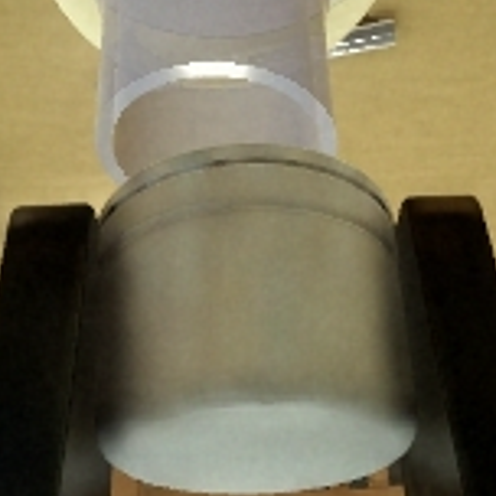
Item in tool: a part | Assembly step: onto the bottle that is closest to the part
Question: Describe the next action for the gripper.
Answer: Move the part 0.3 cm left and 0.7 cm to the near side. Then guide it straight on.
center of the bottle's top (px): (218, 152)
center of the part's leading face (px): (244, 234)
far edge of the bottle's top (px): (220, 221)
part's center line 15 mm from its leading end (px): (249, 364)
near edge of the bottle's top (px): (215, 61)
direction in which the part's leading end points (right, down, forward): [-0.04, -0.84, 0.53]
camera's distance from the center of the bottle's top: 7.6 cm
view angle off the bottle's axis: 50°
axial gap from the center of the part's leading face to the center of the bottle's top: 0.5 cm
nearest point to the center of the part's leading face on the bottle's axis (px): (218, 194)
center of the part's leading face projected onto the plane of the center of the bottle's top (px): (243, 194)
